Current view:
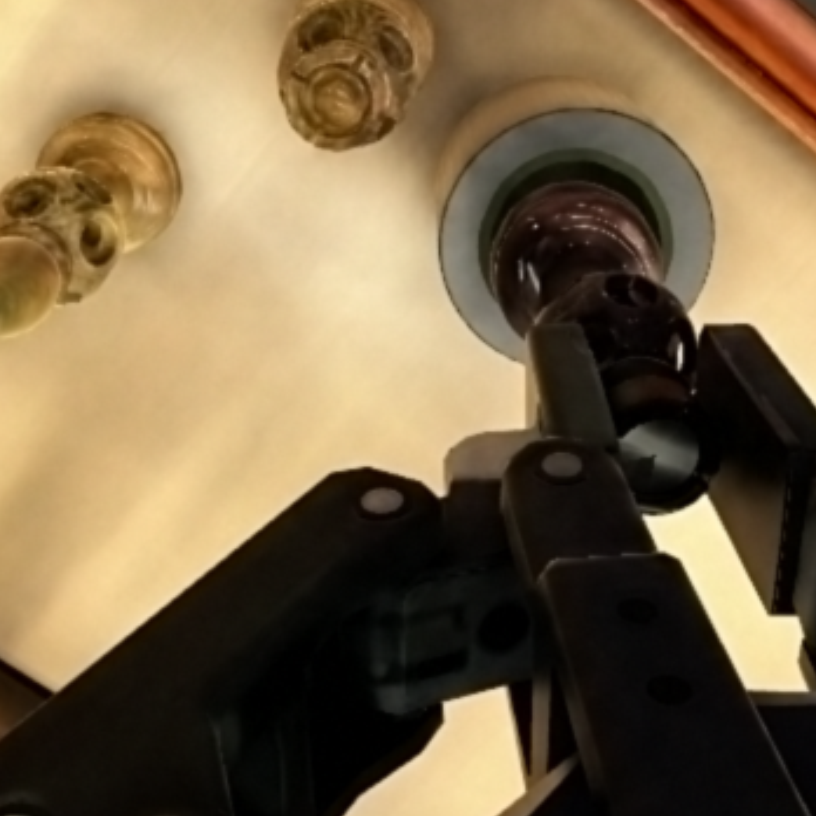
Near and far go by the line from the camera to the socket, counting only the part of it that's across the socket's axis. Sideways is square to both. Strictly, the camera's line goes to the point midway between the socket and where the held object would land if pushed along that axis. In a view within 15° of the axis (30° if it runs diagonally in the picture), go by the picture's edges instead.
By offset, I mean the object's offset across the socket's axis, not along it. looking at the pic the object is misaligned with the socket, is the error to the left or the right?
to the left

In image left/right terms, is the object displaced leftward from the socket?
Yes

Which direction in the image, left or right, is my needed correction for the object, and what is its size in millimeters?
Right, 1.9 mm
